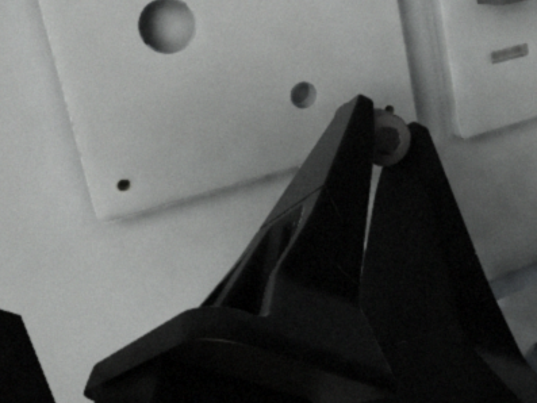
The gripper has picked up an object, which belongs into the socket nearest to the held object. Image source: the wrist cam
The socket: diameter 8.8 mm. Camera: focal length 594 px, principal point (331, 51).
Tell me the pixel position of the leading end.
(347, 116)
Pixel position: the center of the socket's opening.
(304, 95)
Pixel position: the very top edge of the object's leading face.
(347, 102)
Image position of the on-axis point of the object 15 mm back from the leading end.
(367, 128)
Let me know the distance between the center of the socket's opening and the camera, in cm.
19.8 cm
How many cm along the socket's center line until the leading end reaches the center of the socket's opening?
3.1 cm
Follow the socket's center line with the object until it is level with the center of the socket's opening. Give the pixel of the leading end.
(316, 96)
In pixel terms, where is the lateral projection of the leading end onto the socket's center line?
(333, 114)
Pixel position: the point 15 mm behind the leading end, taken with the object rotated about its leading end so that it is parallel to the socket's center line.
(366, 128)
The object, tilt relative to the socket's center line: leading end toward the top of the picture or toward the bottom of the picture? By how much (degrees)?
0 degrees
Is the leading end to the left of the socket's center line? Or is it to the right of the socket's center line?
Right
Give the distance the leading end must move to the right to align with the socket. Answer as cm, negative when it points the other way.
-0.4
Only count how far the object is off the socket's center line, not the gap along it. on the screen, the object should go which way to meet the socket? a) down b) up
b
